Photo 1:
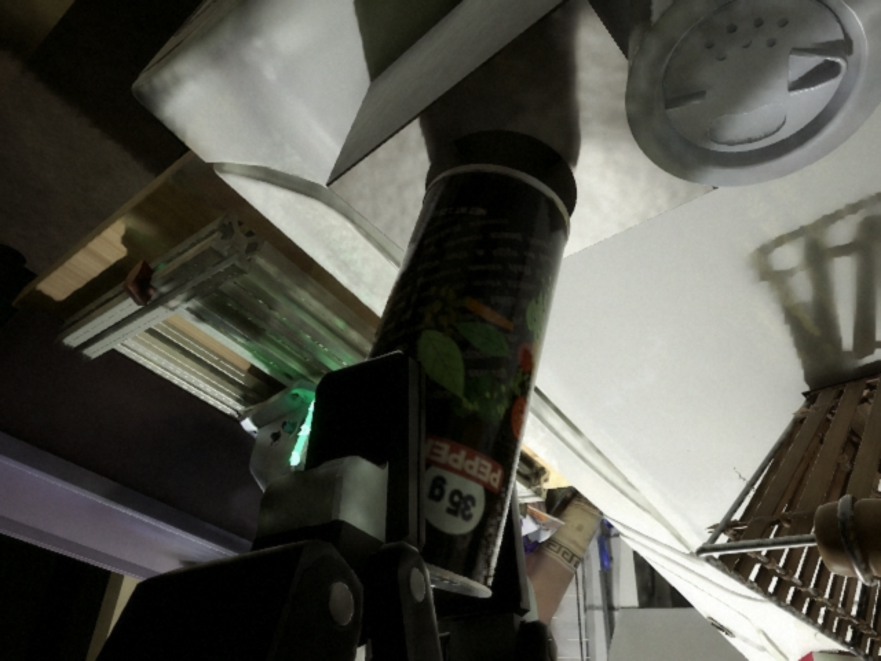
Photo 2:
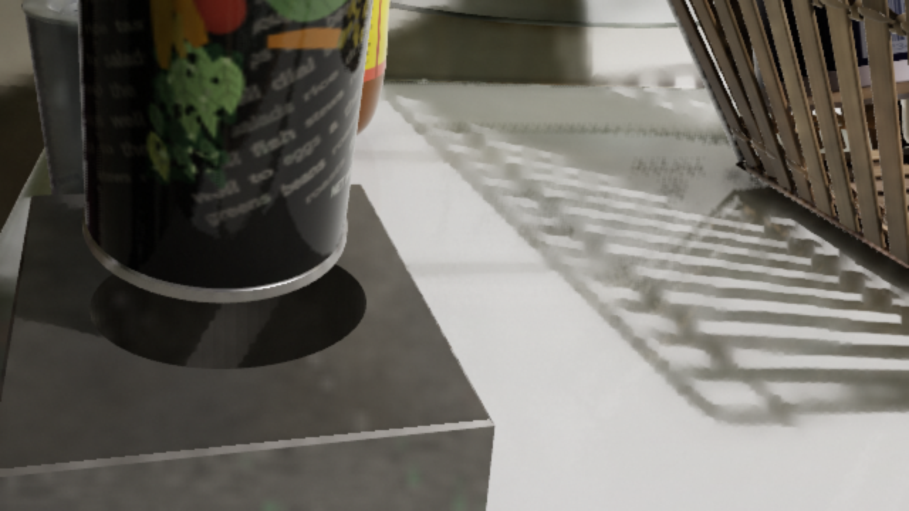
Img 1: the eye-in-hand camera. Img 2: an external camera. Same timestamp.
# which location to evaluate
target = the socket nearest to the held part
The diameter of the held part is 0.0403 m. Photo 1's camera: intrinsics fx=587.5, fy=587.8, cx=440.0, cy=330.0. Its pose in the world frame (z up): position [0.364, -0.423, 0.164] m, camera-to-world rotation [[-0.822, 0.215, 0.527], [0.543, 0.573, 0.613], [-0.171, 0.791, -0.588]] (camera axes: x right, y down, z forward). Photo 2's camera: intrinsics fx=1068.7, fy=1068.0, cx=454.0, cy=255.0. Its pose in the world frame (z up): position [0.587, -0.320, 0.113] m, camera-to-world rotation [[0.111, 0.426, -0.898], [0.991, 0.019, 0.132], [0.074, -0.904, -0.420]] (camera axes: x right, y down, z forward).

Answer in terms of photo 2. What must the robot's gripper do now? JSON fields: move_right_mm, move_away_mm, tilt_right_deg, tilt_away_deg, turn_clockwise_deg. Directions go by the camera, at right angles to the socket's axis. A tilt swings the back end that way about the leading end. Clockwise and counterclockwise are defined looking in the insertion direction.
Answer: {"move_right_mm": 1.9, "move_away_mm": -1.7, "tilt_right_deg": -3, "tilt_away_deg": 10, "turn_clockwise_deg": 0}

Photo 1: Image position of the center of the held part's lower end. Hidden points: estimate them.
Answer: [495, 217]

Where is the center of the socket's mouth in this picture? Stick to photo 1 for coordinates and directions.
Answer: [499, 196]

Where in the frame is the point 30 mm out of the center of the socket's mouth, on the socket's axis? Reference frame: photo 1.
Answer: [486, 272]

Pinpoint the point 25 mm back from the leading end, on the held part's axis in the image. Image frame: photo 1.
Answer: [473, 294]

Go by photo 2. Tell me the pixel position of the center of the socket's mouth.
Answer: [231, 298]

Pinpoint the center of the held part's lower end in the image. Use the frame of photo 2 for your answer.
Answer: [218, 226]

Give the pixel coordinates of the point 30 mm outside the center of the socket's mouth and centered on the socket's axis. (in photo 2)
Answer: [228, 120]

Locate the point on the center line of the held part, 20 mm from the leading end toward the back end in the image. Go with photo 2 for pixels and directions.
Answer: [223, 113]

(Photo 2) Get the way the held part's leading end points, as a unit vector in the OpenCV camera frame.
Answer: [-0.16, 0.82, 0.55]

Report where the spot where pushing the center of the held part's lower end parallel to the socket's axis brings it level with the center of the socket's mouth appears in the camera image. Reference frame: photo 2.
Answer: [219, 294]

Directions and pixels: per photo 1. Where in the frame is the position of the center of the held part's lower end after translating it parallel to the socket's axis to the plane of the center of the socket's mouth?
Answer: [500, 189]

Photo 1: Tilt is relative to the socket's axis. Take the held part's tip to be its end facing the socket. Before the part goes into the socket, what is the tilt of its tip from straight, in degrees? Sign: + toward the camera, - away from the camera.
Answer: +9°

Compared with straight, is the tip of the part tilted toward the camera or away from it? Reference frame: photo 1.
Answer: The tip is tilted 9° toward the camera.
